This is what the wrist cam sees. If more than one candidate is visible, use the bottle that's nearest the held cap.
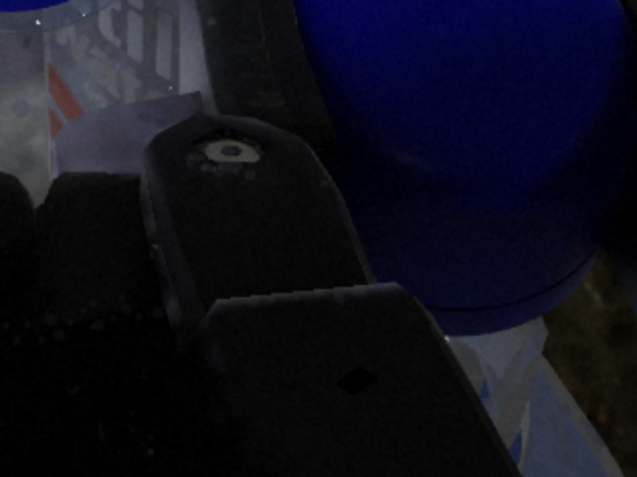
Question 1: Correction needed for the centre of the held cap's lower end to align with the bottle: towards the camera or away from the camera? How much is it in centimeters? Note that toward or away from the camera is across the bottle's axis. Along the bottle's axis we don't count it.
Towards, 0.3 cm

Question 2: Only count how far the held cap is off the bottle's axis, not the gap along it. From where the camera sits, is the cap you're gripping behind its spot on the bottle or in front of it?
Behind

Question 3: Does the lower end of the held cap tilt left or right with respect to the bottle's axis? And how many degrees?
Left, 0.3 deg

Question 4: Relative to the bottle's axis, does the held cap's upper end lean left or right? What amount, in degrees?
Right, 0.3 deg

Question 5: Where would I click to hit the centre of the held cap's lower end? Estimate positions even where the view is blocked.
[432, 186]

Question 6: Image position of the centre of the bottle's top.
[410, 306]

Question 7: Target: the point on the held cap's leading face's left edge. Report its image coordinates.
[264, 148]

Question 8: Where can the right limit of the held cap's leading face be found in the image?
[606, 225]

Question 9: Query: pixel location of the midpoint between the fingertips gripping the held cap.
[412, 38]

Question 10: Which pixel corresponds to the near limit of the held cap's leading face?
[404, 333]

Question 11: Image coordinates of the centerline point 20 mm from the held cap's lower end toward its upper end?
[463, 33]

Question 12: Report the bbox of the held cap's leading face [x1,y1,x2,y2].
[261, 53, 606, 339]

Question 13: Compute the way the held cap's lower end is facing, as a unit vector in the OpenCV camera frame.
[-0.03, 0.73, 0.68]

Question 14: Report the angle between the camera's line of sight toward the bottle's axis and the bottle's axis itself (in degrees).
33.5 deg

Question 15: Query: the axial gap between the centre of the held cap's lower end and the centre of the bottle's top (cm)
1.3 cm

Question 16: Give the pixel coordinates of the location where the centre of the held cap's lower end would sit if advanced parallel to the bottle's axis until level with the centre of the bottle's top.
[415, 276]
